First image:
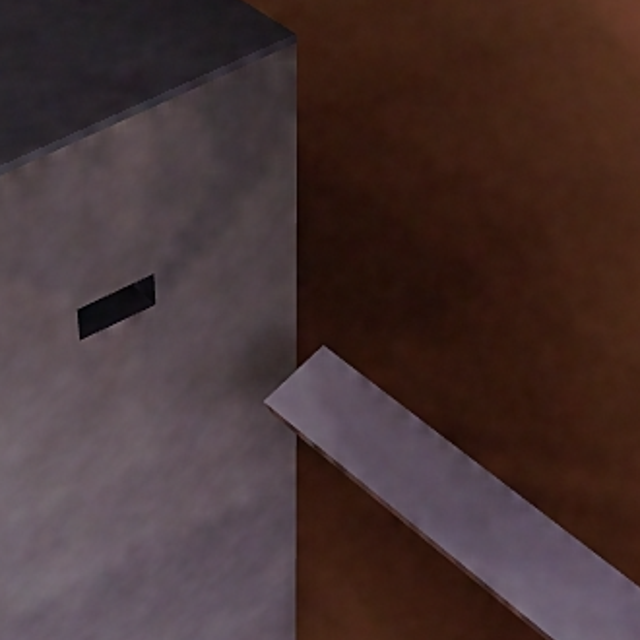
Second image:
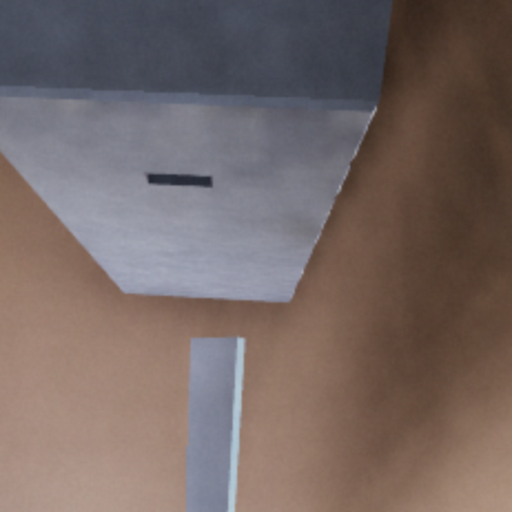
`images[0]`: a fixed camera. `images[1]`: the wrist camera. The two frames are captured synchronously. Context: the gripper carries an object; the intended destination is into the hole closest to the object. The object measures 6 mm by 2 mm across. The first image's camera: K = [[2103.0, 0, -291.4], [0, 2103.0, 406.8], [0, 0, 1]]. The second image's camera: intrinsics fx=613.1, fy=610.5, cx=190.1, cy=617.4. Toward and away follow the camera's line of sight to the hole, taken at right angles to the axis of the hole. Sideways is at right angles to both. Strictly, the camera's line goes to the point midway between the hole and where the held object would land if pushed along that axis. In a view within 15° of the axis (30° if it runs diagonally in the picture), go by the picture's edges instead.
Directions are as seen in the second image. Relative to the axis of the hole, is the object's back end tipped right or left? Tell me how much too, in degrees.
2° right
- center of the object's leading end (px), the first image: [297, 380]
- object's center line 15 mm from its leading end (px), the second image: [211, 470]
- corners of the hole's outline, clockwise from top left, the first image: [77, 309], [154, 273], [155, 304], [79, 340]
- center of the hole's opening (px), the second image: [179, 180]
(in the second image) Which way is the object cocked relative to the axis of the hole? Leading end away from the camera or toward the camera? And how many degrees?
1° toward
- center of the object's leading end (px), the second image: [217, 338]
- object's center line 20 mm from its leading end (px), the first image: [492, 535]
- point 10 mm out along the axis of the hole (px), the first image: [192, 372]
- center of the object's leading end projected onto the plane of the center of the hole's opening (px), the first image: [173, 278]
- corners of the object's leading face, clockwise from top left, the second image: [190, 338], [237, 337], [244, 339], [198, 340]
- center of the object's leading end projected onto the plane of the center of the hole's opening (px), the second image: [228, 181]
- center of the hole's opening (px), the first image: [116, 307]
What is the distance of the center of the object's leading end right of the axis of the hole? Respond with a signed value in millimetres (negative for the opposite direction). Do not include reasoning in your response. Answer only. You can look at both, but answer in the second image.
+5.3
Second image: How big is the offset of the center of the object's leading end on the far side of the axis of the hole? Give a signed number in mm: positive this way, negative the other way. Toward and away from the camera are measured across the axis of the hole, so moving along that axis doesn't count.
-0.6
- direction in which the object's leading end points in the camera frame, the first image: [-0.46, -0.53, 0.71]
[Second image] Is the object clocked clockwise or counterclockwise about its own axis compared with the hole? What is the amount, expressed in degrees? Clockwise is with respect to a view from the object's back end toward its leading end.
25° counterclockwise
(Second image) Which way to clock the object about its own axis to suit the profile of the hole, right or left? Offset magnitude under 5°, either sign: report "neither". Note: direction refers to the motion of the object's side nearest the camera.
right
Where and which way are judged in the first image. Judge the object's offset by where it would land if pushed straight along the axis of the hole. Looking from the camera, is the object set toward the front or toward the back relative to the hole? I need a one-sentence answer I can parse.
It is set toward the back.
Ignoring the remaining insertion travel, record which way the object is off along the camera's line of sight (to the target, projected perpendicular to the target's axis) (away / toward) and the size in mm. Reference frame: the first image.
Away, 2.8 mm
